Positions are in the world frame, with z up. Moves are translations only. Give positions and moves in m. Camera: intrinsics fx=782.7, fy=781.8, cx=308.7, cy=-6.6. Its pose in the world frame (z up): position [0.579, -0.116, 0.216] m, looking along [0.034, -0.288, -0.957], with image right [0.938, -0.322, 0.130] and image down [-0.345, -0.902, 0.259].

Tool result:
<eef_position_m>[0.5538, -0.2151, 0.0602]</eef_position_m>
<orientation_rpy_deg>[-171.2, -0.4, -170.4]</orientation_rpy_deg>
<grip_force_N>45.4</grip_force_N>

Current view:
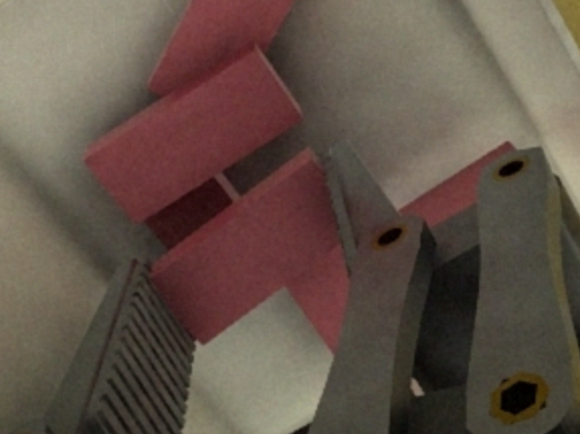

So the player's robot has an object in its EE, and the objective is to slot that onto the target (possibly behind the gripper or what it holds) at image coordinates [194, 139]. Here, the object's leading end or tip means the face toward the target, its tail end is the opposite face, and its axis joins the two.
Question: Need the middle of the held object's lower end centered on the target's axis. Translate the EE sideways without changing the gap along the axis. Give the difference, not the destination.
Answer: [-0.0046, 0.0262, 0.0000]
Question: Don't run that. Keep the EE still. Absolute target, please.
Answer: [0.5538, -0.2151, 0.0602]
